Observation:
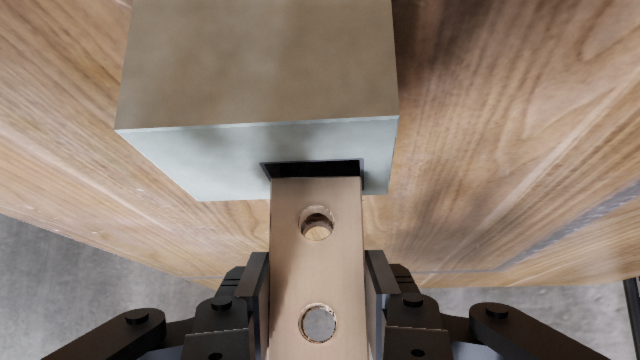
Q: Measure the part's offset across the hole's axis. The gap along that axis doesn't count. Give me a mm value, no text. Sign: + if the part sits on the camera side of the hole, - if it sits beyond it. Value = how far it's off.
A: -6.5

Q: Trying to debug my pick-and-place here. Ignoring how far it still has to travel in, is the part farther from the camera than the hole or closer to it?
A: Farther

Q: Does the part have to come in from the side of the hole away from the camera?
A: Yes
